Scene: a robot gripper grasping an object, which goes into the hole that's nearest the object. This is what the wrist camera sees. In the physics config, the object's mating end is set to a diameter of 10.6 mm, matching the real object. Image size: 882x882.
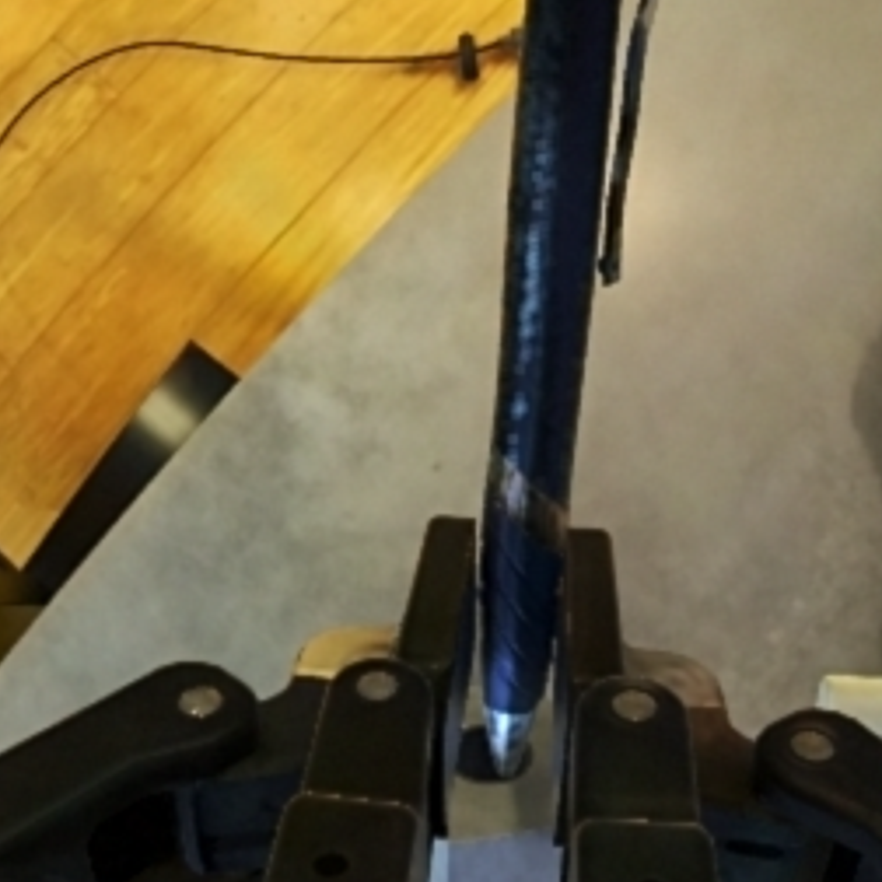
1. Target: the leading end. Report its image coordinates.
(505, 770)
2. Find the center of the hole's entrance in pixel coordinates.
(487, 753)
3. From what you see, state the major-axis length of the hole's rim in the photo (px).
82 px
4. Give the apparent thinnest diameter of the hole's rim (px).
53 px
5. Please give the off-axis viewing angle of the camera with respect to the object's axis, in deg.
48°
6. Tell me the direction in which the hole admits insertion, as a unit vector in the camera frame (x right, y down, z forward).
[-0.08, 0.94, 0.33]
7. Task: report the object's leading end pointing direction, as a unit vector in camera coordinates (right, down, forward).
[-0.10, 0.94, 0.32]
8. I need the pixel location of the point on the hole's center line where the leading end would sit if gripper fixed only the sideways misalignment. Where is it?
(487, 746)
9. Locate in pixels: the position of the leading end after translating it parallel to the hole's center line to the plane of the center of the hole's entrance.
(505, 778)
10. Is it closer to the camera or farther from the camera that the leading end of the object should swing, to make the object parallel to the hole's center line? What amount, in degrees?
0°
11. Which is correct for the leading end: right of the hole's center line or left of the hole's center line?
Right
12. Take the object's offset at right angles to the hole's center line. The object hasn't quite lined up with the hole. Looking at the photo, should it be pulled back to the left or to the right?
It should be pulled back to the left.
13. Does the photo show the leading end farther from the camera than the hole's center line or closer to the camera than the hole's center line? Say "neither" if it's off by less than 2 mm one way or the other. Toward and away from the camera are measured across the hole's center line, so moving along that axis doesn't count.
Closer
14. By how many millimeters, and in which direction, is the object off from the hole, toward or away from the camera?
5.7 mm toward the camera
